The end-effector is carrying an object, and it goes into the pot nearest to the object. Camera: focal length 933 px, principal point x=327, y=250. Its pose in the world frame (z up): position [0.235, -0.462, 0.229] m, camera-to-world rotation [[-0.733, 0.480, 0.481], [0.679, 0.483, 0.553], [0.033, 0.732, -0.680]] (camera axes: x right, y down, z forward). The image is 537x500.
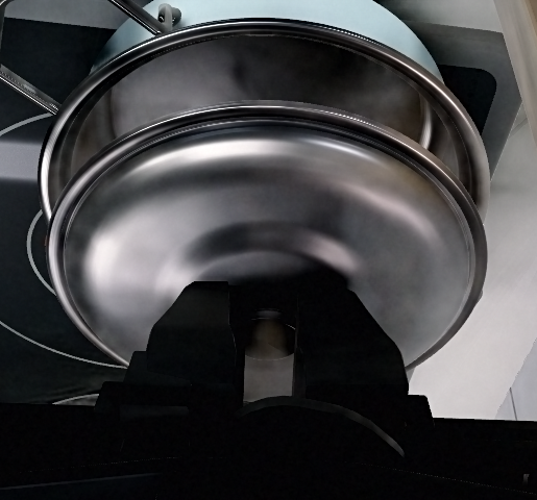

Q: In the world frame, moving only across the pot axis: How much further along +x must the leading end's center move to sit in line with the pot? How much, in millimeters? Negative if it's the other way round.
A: 1

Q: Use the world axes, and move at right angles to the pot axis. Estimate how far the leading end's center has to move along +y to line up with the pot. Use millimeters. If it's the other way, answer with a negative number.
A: 0

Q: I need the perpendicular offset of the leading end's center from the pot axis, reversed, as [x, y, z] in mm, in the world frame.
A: [1.1, 0.1, 0.0]

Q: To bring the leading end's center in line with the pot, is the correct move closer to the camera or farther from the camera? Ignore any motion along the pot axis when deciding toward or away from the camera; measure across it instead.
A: farther

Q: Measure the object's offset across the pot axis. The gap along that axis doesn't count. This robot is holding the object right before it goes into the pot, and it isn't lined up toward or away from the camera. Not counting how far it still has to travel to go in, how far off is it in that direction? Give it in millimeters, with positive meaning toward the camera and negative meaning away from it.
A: +1 mm

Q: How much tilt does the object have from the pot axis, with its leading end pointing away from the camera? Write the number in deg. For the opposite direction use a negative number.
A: 1

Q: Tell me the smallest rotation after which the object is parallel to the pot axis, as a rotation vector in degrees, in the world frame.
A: [-1, 0, 0]
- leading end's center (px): x=269, y=273
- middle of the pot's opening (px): x=267, y=212
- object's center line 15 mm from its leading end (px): x=267, y=329
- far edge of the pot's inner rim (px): x=265, y=339
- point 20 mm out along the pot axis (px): x=266, y=279
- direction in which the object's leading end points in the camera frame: [-0.02, -0.72, 0.70]
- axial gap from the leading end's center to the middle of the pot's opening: 19 mm
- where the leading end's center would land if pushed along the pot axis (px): x=270, y=209
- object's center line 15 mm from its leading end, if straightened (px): x=268, y=330
